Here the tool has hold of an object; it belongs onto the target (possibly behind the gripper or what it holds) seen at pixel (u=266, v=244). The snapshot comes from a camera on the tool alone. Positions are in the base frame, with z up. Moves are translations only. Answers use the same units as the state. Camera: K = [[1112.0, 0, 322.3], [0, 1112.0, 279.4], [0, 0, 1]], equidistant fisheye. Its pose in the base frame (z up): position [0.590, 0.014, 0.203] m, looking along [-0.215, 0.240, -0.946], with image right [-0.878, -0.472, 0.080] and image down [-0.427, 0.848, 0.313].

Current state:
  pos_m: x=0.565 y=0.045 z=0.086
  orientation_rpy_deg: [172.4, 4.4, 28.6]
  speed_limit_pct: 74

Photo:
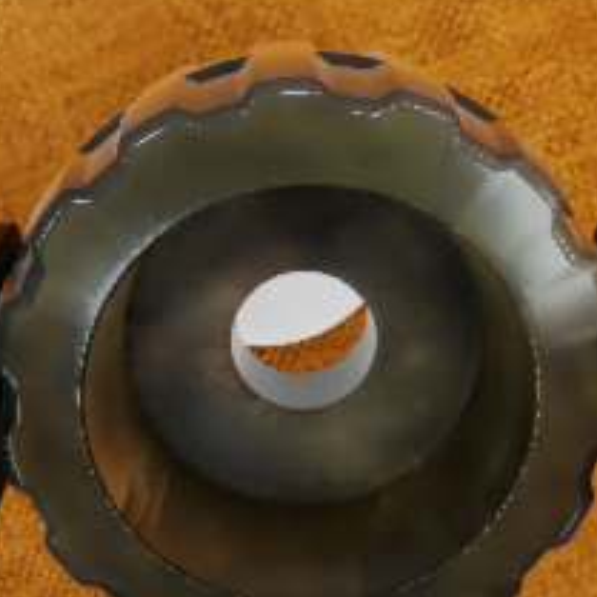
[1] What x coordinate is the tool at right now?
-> 0.565 m
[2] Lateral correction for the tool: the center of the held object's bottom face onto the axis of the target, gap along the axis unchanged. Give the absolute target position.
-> x=0.572 y=0.041 z=0.086
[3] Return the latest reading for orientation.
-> [172.4, 4.4, 28.6]
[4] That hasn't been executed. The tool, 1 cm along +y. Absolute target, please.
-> x=0.565 y=0.055 z=0.086
